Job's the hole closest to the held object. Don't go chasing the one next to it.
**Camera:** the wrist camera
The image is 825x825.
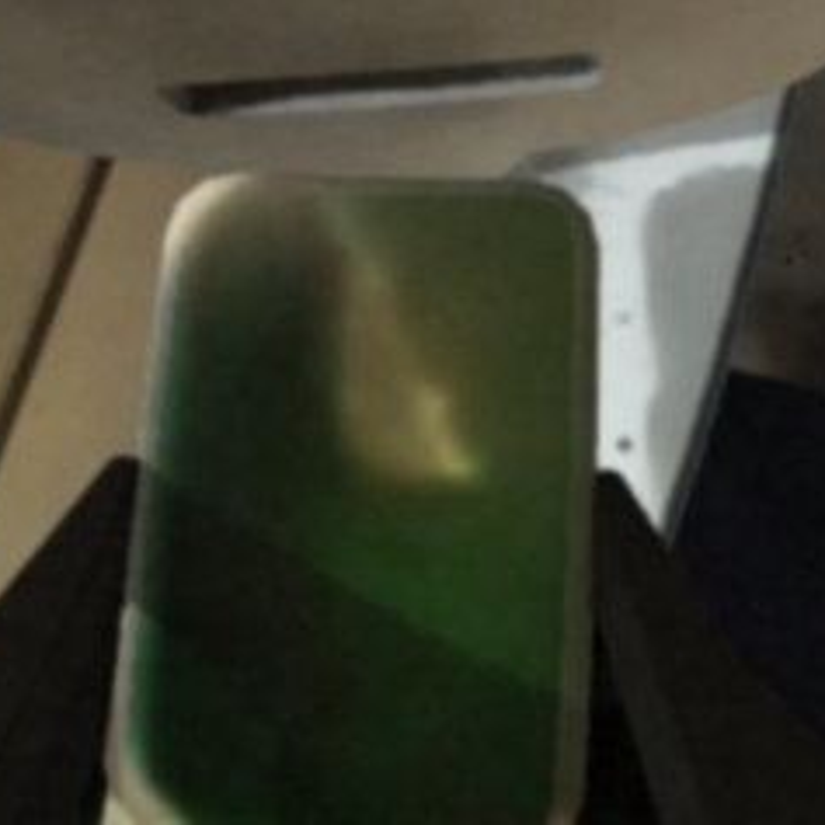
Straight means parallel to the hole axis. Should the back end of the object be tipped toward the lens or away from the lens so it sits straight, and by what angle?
Away from the lens, 9°
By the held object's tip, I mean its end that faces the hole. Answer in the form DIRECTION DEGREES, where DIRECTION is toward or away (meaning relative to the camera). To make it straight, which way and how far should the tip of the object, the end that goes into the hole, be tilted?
toward 9
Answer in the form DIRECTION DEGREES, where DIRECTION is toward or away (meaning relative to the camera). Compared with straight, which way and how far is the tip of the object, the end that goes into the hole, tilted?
away 9
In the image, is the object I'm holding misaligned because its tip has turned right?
Yes
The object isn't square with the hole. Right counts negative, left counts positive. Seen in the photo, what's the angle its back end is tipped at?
6°
